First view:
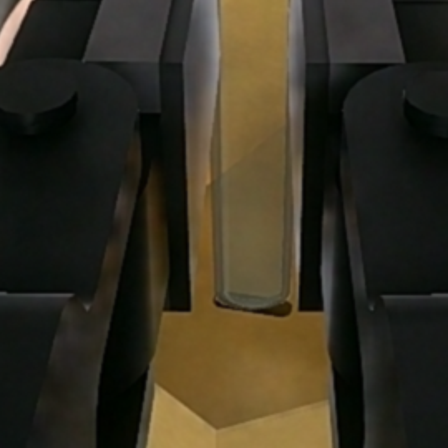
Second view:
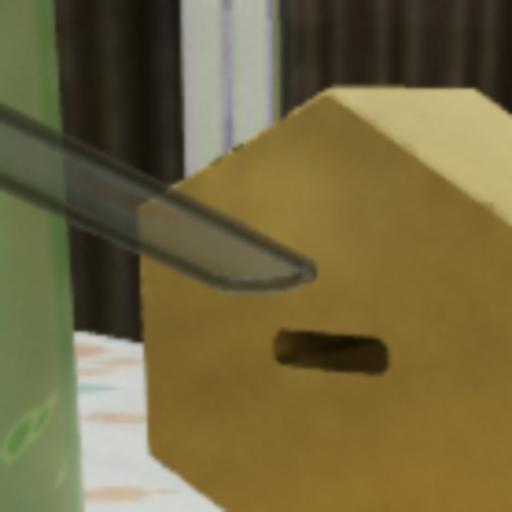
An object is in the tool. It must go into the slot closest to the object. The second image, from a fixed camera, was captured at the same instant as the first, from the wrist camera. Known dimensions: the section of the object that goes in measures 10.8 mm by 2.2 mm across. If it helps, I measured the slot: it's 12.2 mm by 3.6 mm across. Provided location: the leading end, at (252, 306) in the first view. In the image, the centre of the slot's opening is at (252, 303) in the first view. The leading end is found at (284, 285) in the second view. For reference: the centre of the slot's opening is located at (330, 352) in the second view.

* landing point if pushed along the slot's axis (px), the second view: (316, 279)
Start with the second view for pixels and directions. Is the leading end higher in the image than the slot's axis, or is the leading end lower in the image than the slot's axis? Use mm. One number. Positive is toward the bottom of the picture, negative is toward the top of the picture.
-6.9
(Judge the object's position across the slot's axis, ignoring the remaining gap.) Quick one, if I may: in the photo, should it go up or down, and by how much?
Down, 6.9 mm
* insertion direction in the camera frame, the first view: [-0.03, 0.86, 0.51]
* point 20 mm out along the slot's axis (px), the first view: (254, 203)
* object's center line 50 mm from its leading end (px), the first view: (253, 97)
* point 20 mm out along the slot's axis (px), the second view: (224, 379)
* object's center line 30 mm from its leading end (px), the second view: (88, 197)
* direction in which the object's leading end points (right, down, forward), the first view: [-0.03, 0.66, 0.75]
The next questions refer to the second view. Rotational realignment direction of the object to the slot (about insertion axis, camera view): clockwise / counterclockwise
clockwise
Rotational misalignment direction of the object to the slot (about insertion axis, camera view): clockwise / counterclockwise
counterclockwise
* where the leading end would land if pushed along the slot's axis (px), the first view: (251, 338)
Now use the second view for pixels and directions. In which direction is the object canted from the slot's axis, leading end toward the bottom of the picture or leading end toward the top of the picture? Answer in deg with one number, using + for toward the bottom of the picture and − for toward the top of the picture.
+18
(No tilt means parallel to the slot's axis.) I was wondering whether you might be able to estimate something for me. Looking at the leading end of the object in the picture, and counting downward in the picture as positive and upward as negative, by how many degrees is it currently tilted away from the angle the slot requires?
+18°
